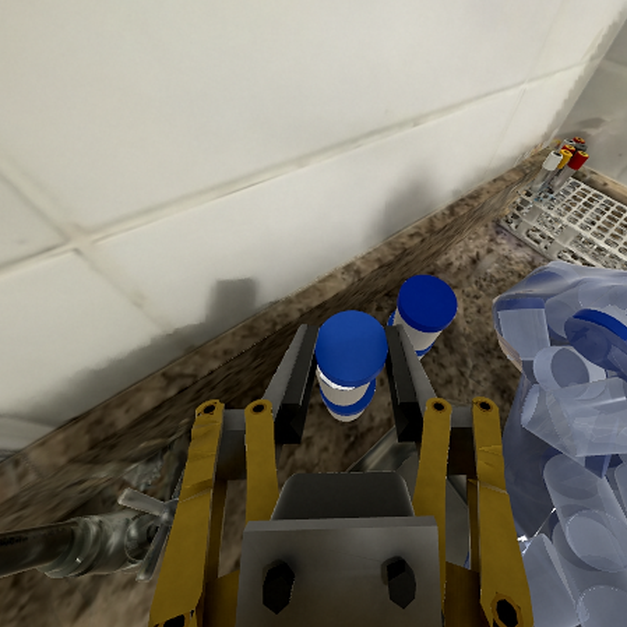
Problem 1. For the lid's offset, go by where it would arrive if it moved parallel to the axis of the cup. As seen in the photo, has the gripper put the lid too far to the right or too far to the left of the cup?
It has put it too far to the right.
